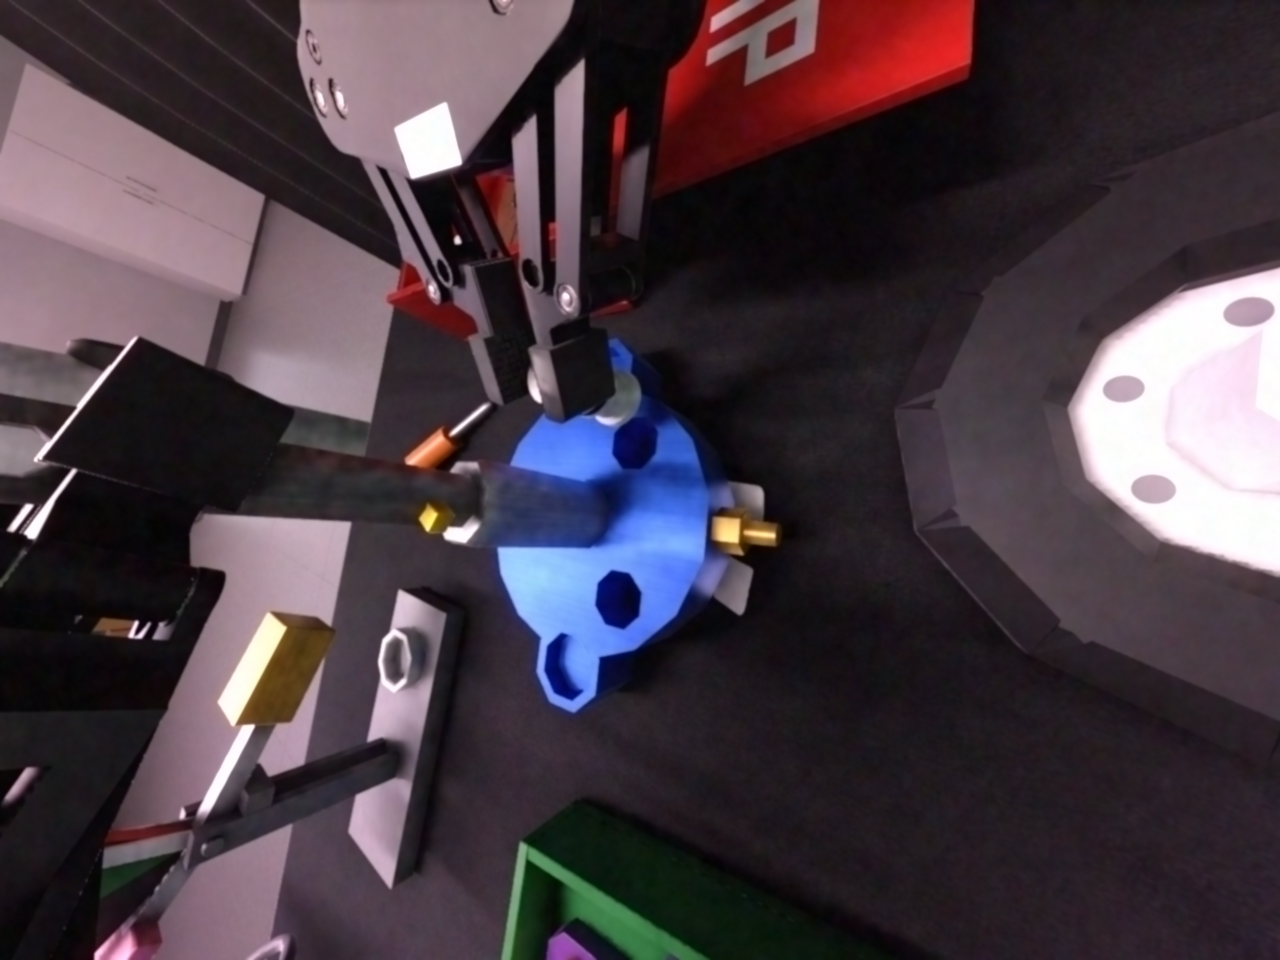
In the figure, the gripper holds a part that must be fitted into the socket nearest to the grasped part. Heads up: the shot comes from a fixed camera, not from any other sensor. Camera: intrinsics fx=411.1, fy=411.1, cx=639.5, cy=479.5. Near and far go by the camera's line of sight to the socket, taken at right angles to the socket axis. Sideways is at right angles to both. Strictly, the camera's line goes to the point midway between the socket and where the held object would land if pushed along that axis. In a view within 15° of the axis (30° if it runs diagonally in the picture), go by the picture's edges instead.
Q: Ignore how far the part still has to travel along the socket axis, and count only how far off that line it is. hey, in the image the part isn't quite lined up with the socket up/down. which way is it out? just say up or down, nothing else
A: up
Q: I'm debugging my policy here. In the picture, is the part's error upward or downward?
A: Upward
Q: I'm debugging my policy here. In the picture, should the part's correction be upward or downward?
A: Downward
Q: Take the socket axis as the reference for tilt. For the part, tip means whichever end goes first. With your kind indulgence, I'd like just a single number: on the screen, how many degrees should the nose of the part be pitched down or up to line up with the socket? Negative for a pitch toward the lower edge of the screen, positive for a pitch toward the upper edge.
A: -3°
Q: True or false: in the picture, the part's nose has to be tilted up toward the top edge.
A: False
